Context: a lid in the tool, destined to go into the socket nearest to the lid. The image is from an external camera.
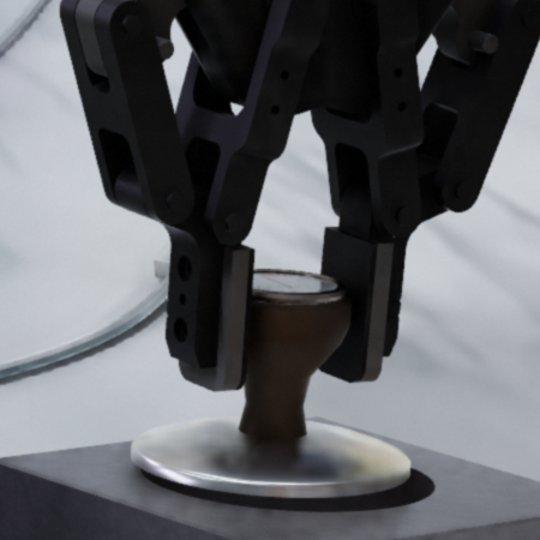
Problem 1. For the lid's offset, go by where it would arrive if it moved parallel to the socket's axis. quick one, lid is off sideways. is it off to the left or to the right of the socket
to the left
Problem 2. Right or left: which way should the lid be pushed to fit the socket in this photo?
It should be pushed to the right.
